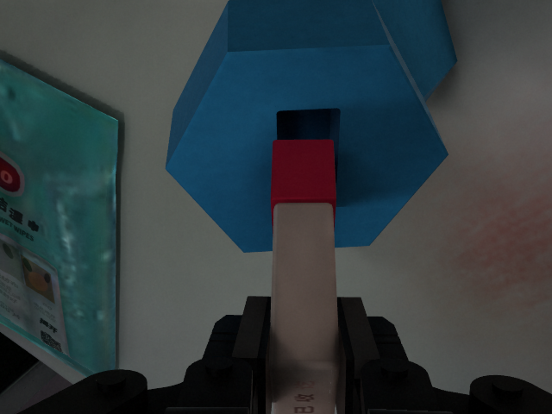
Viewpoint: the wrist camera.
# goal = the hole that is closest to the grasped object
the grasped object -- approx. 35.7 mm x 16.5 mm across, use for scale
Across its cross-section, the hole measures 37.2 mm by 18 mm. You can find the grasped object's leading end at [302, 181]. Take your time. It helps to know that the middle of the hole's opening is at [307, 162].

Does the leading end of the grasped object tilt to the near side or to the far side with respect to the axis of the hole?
Near side
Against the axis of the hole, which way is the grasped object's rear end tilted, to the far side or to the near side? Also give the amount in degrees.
Far side, 10 degrees
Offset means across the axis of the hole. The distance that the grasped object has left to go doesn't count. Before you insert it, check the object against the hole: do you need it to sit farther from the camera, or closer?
Closer
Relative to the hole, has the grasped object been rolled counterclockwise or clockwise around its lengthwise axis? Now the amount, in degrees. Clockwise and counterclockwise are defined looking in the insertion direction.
Counterclockwise, 1 degree
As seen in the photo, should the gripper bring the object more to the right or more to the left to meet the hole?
It should bring it more to the right.
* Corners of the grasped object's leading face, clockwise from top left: [272, 138], [333, 138], [329, 218], [276, 218]
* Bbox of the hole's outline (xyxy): [276, 107, 340, 211]
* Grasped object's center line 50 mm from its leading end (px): [303, 338]
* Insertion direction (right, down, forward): [-0.05, -0.65, 0.76]
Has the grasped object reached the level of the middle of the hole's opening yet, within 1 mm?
No
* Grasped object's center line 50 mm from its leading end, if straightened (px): [321, 316]
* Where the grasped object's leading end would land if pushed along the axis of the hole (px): [301, 167]
